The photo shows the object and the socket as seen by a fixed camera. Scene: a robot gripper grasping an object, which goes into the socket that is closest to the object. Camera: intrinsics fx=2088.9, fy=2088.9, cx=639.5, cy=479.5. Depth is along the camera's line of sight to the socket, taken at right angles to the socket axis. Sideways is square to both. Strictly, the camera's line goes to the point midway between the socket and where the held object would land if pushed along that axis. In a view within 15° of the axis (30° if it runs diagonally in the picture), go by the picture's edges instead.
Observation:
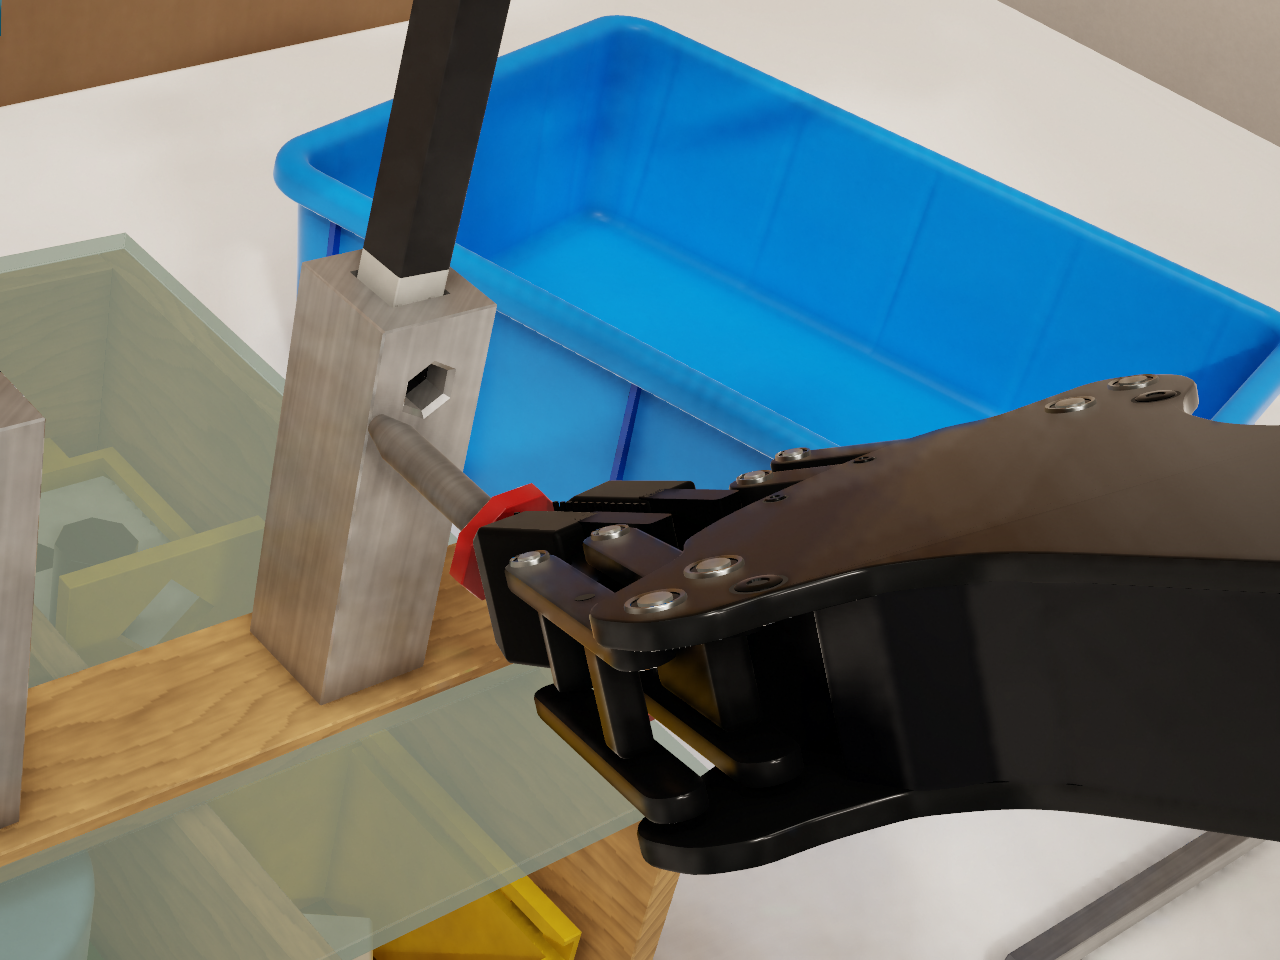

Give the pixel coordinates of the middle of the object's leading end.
(376, 423)
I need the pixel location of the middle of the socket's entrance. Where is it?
(429, 389)
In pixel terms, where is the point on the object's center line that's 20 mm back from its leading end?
(466, 505)
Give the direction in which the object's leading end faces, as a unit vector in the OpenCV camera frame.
[-0.66, -0.56, 0.49]
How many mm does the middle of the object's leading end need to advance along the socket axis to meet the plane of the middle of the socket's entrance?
1.4 mm
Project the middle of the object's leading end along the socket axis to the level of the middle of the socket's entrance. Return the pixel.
(370, 417)
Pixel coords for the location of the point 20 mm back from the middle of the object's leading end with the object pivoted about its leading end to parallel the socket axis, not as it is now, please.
(463, 502)
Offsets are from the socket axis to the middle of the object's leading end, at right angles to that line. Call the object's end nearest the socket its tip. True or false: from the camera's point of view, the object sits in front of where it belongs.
True
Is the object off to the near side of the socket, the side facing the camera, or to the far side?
near
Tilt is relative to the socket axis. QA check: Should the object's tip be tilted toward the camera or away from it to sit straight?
The tip should be tilted 3° away from the camera.
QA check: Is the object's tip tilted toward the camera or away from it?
The tip is tilted 3° toward the camera.
